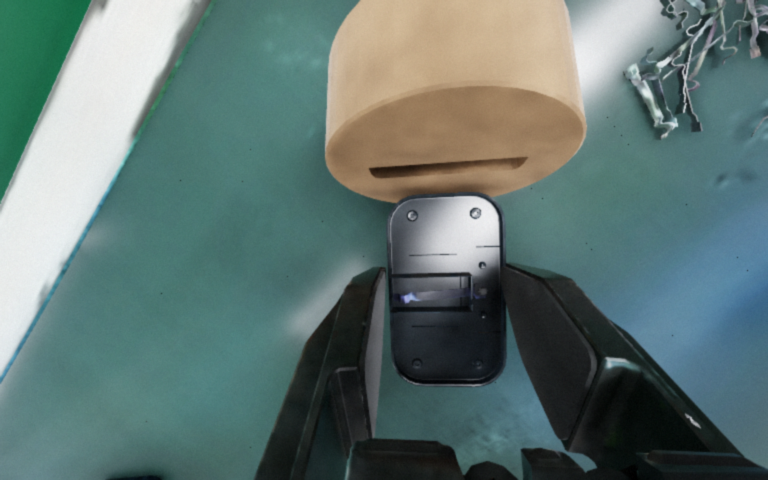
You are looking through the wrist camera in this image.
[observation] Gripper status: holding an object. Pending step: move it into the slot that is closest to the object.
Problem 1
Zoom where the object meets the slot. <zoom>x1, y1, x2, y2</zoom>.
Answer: <zoom>240, 10, 700, 470</zoom>
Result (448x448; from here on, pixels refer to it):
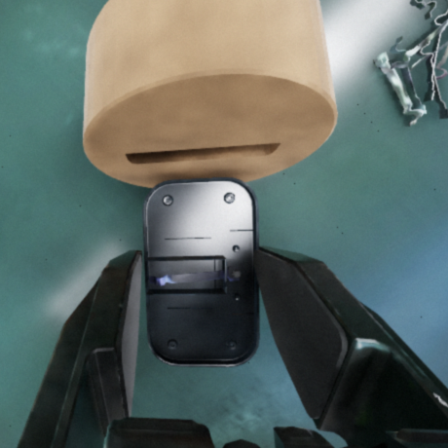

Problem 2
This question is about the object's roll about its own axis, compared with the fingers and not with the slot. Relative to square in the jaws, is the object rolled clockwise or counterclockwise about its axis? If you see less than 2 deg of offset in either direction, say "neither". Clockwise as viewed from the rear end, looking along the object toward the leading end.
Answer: neither

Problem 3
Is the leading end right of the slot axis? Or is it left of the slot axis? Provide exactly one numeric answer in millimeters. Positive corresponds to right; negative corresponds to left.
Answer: -0.8

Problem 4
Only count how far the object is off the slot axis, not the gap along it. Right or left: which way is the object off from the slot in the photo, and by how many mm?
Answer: Left, 0.8 mm

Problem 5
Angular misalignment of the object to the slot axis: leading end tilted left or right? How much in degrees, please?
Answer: 1 deg right

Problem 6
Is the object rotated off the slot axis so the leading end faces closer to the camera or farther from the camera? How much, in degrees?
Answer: 16 deg closer

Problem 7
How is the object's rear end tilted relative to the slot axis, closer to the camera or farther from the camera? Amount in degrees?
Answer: 16 deg farther

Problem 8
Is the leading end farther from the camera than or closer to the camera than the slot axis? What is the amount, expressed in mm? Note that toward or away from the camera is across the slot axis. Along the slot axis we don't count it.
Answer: 16.1 mm farther

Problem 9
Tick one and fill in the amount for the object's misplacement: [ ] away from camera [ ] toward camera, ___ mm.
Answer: Away from camera, 16.1 mm

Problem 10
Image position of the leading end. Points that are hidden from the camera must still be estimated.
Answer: (197, 178)

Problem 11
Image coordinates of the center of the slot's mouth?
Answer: (199, 154)

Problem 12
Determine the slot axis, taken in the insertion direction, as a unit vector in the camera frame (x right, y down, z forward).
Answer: [0.00, -0.98, 0.20]

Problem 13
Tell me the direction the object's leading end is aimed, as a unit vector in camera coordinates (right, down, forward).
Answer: [-0.04, -1.00, -0.08]

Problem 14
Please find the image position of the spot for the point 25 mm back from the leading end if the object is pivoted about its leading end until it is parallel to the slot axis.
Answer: (201, 248)

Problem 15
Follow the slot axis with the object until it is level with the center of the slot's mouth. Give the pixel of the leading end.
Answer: (197, 174)

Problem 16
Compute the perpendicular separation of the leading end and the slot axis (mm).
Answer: 16.2
